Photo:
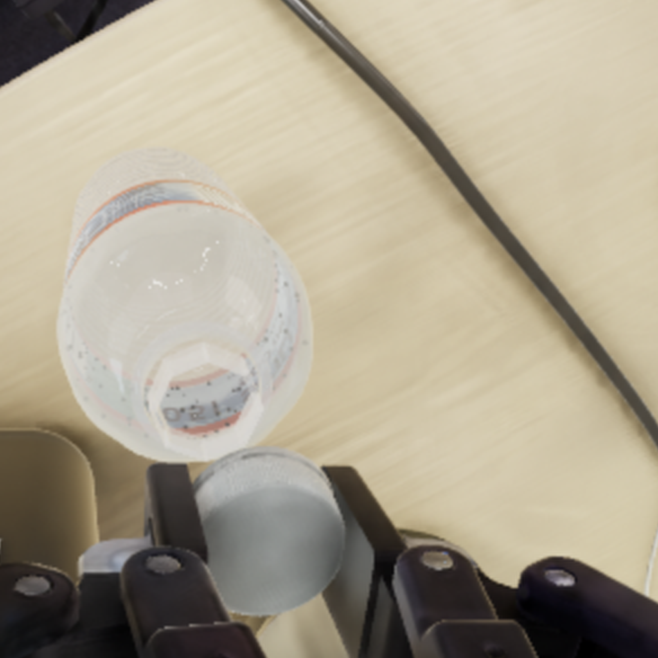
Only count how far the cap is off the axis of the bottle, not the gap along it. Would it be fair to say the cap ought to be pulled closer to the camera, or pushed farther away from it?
pulled
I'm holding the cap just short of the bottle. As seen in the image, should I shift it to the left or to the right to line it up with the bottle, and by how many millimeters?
To the left, 3.6 mm
